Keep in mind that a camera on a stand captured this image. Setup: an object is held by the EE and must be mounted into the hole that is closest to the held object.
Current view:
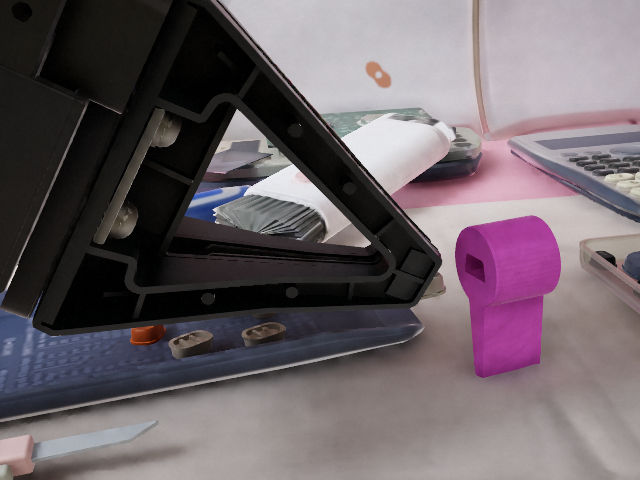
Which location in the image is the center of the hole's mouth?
(474, 267)
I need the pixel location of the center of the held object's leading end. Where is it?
(442, 278)
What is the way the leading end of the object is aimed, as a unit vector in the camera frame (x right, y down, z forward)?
[0.94, -0.19, 0.28]
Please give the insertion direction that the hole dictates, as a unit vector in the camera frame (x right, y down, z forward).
[0.94, -0.16, 0.29]
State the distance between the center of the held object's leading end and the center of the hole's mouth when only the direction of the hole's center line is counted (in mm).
6.2 mm
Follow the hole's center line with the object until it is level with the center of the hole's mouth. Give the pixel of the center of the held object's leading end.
(465, 274)
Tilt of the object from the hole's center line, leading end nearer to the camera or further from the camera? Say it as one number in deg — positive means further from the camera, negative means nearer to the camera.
-1
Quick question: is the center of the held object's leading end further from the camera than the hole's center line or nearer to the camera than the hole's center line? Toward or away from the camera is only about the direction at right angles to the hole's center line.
Further
